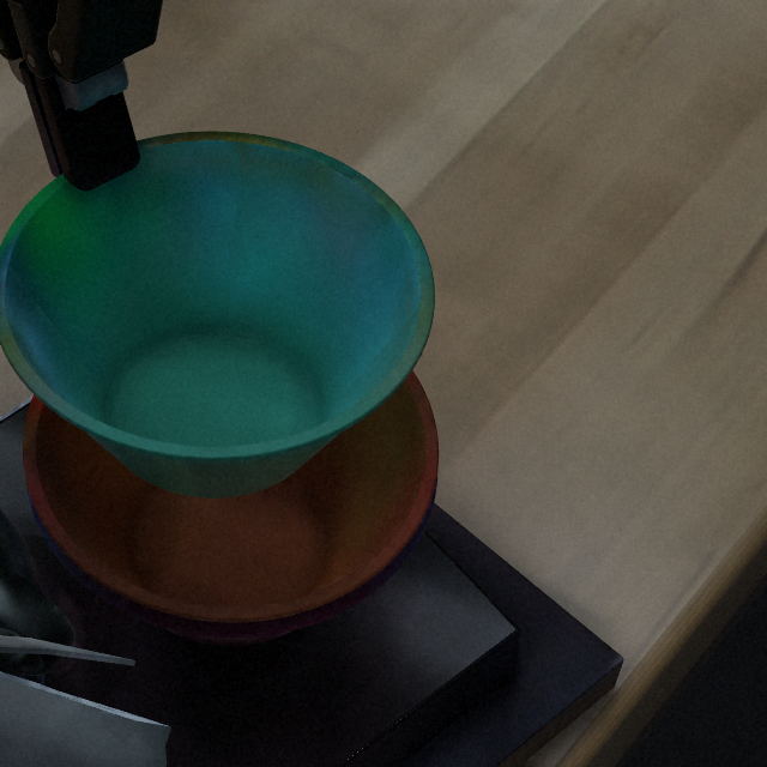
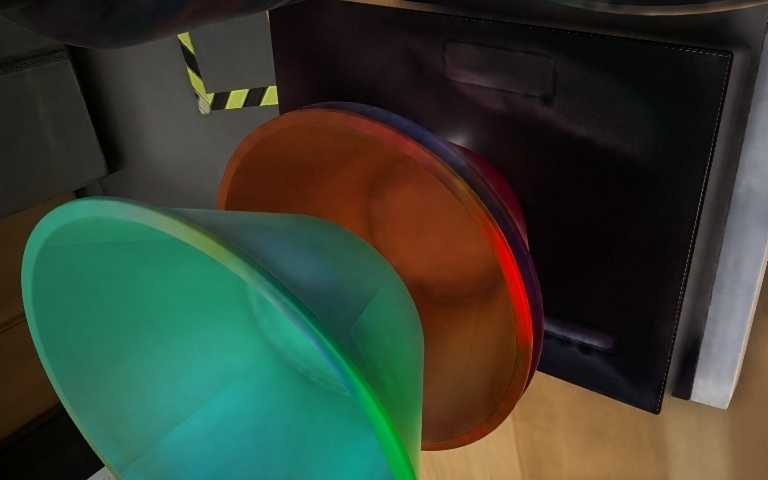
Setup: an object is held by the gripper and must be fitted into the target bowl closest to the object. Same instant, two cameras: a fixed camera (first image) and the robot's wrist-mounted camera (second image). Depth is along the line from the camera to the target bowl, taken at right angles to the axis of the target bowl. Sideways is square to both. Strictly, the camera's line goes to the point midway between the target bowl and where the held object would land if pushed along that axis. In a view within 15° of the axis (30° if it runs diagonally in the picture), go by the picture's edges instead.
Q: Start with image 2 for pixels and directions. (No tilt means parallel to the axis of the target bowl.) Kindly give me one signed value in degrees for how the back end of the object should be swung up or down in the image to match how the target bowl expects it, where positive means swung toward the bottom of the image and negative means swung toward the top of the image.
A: -3°
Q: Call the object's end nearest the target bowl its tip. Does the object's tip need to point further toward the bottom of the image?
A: Yes
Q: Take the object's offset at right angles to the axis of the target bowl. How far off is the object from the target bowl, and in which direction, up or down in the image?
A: 0.7 mm up
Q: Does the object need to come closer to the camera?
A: No.
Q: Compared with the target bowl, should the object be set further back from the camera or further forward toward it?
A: Further back
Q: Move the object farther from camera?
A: Yes
